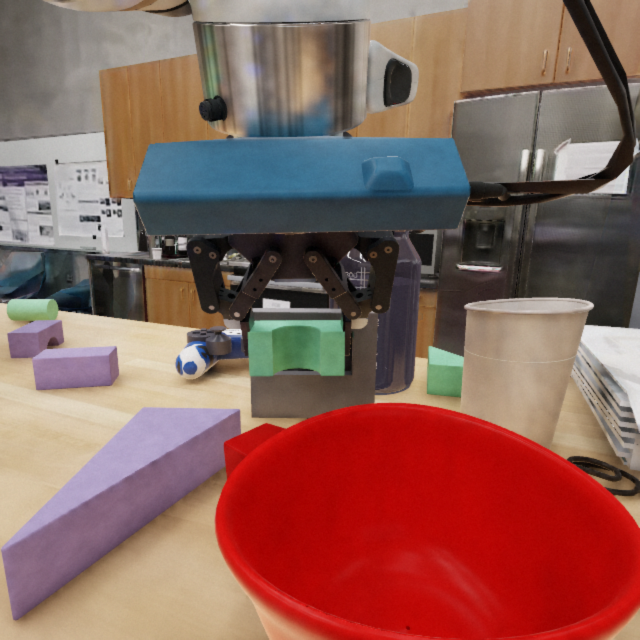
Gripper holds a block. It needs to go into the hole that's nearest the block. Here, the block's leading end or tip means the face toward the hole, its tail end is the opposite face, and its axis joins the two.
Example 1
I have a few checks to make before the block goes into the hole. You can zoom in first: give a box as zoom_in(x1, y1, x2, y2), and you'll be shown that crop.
zoom_in(180, 240, 370, 430)
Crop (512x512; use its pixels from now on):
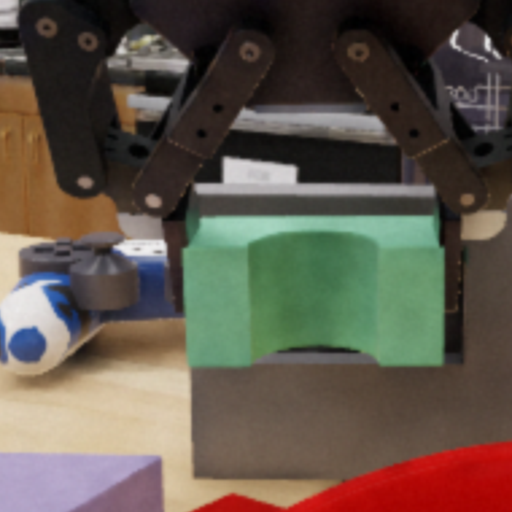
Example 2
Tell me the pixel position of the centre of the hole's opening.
(349, 305)
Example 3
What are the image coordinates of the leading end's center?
(319, 272)
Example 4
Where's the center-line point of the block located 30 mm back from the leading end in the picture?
(315, 301)
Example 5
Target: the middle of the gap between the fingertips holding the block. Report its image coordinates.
(317, 313)
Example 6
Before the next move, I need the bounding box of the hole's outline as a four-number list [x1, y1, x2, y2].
[231, 244, 467, 364]
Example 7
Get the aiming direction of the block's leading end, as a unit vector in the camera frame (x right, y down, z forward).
[0.00, -0.23, 0.97]
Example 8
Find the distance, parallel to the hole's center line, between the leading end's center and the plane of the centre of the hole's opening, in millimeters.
Can't tell exactly from this far: about 0 to 37 mm. A closer look would settle it.
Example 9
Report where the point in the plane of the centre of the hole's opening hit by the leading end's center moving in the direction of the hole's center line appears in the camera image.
(323, 256)
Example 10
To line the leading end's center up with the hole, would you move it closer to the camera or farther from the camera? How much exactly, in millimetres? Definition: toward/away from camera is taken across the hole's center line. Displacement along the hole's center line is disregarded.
farther, 15.6 mm
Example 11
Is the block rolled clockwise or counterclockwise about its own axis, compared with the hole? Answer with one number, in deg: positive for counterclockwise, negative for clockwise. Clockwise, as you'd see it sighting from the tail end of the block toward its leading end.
0.8
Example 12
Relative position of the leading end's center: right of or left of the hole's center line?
left
